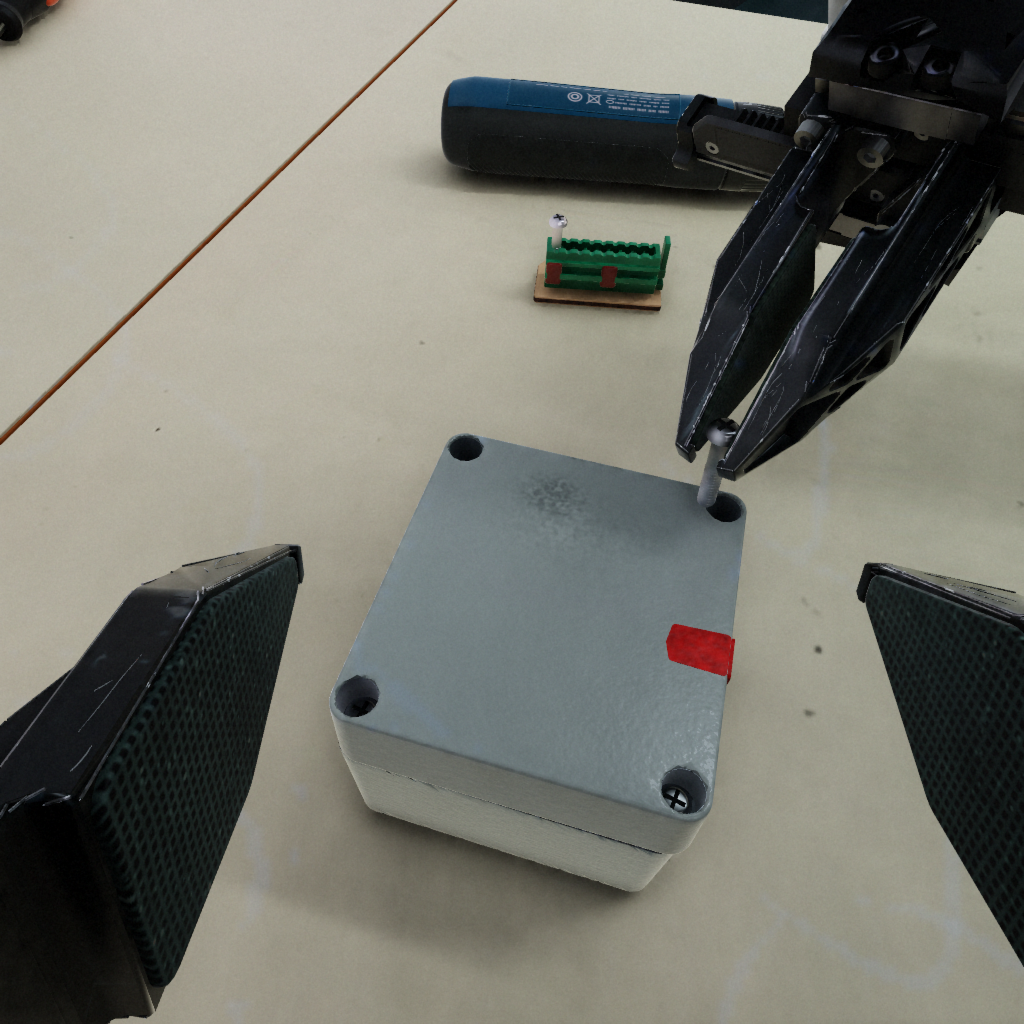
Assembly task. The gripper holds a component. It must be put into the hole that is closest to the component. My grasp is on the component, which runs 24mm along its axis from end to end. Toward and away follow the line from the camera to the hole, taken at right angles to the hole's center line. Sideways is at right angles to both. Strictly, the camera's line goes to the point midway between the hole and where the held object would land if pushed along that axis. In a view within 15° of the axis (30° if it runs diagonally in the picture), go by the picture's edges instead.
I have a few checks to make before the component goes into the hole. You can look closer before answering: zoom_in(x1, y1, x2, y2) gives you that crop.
zoom_in(620, 370, 780, 530)
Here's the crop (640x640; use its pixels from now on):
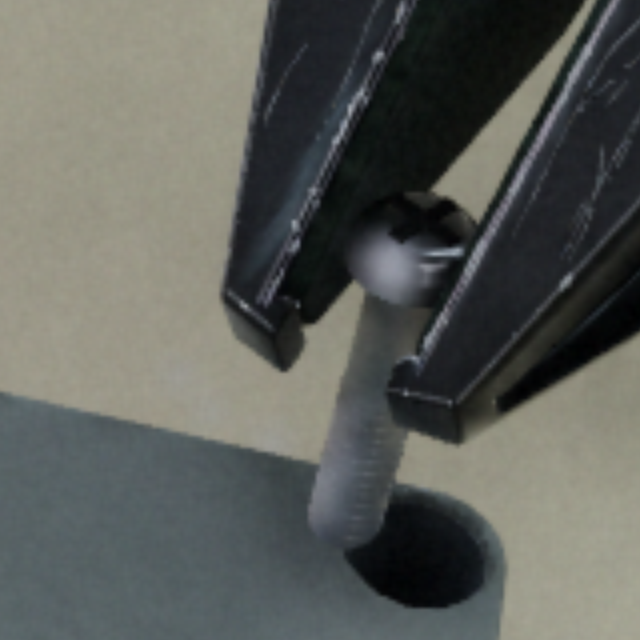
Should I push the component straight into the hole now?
Not yet. Swing the component's back end 3° to the right, pivoting on its lower end. Shift the component 0.44 cm to the right and 0.25 cm away from the viewer. Then guide it straight in.
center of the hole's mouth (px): [417, 549]
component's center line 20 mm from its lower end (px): [409, 275]
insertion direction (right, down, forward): [-0.03, 0.62, 0.79]
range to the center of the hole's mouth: 18.4 cm
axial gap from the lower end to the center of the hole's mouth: 0.24 cm
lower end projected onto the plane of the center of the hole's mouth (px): [332, 554]
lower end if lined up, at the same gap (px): [428, 523]
